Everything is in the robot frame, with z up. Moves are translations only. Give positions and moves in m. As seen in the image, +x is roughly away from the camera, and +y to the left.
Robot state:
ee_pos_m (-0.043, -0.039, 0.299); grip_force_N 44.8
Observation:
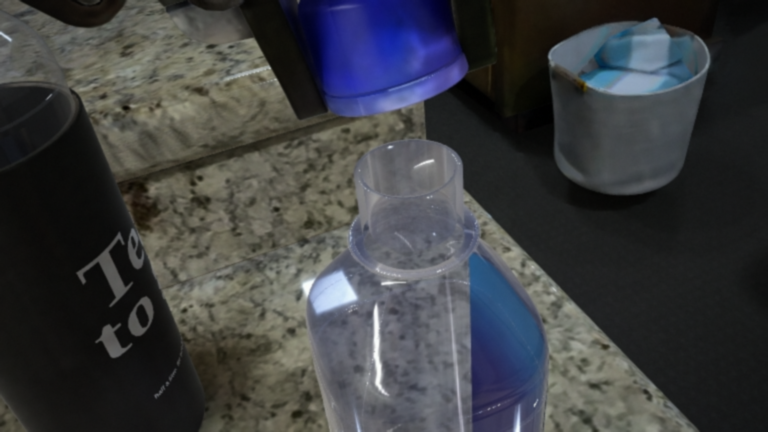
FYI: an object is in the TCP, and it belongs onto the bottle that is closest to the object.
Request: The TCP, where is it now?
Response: (-0.043, -0.039, 0.299)
